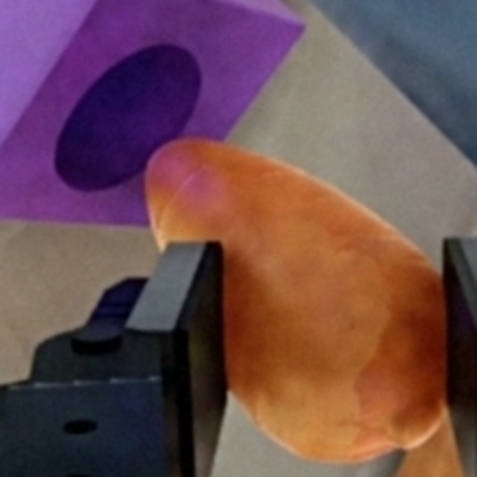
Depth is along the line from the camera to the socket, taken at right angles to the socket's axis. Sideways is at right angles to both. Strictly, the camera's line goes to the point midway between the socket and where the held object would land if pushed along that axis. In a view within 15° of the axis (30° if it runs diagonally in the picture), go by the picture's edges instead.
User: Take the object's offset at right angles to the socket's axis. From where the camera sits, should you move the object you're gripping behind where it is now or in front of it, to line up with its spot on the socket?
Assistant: In front
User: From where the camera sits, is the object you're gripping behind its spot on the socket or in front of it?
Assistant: Behind
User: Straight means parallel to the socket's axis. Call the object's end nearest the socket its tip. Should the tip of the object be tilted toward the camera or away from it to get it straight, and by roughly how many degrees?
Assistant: Toward the camera, 8.4°
